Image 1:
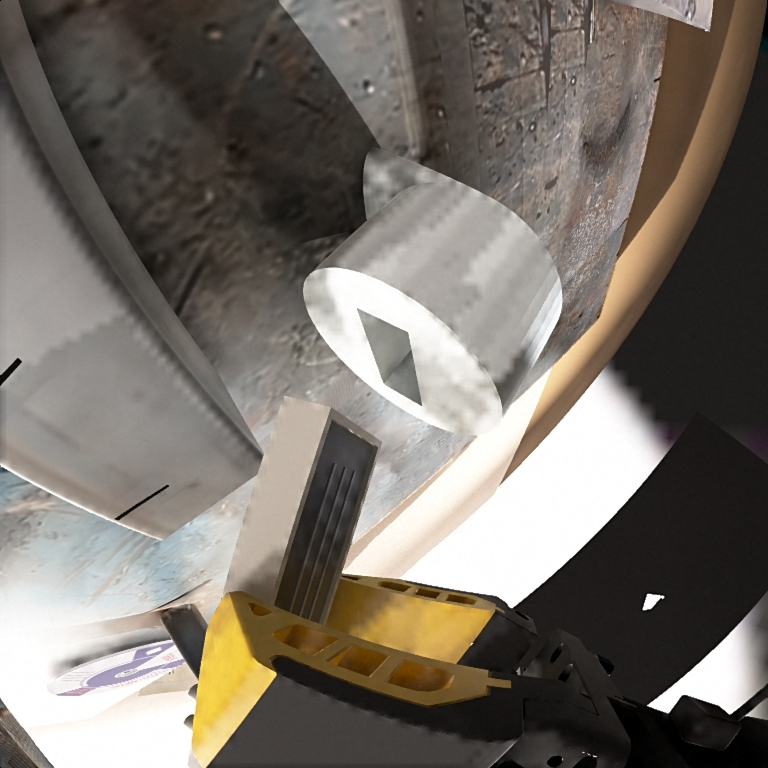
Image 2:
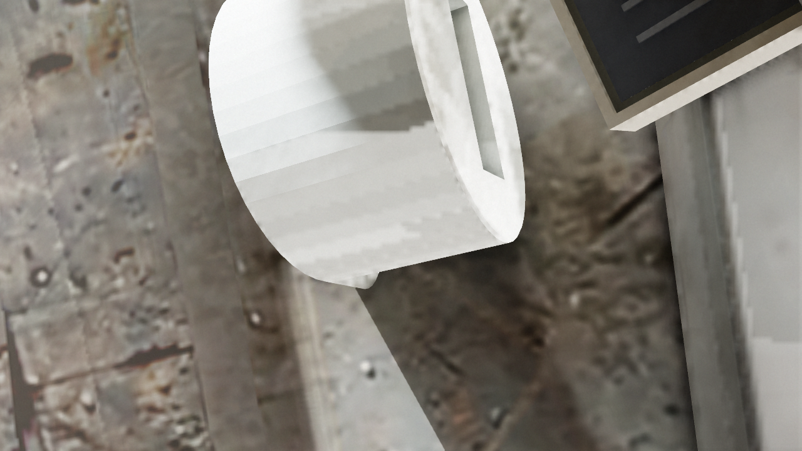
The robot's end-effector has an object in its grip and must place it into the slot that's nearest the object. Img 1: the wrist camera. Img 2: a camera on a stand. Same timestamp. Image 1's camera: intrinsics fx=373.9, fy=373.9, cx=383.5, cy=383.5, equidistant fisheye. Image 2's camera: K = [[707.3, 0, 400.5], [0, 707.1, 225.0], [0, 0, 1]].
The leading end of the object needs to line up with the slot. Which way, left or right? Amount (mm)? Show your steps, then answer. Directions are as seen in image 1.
Leading end at (339, 422), slot at (393, 363)
Gap along the axis ≈ 23.8 mm
Pushed straight in, it lands at (387, 361)
Its miss has a component of 5.5 px left
Scale that way ≈ 3.29 px/mm
Offset = 5.5 / 3.29 = 1.7 mm
Final answer: Right, 1.7 mm
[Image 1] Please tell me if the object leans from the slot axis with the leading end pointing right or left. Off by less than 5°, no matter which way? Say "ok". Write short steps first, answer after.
Leading end at (339, 422)
50 mm back along its center line: (289, 583)
If it were straight, that would be at (234, 556)
The difference has a component of 60.3 px right
At about 3.52 px/mm, that's 60.3 / 3.52 = 17.1 mm
Its rear end leans asin(17.1 / 50) = 20° that way, so its leading end points left
Final answer: Left
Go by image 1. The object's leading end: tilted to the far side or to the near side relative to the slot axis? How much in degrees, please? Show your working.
If it were straight, the object would be seen about 81° from end-on
It's seen about 83° from end-on
Its rear end leans 83 - 81 = 2° to the far side, so its leading end points to the near side
Final answer: Near side, 2°
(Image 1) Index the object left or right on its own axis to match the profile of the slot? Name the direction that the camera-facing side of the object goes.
Right
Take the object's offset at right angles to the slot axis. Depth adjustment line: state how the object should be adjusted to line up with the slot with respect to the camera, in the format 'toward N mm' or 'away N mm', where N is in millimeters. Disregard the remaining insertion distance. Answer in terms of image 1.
toward 1.9 mm
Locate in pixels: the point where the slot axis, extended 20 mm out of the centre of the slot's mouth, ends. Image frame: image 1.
(353, 414)
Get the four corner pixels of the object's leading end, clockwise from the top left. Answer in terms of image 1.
(284, 395), (331, 407), (382, 441), (345, 432)
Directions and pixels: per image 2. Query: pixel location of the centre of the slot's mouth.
(474, 81)
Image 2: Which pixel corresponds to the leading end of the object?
(583, 46)
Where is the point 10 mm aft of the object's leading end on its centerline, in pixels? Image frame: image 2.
(625, 19)
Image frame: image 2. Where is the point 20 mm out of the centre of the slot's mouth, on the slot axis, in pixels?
(564, 52)
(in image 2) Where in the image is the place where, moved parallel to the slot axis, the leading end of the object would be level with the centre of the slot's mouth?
(477, 80)
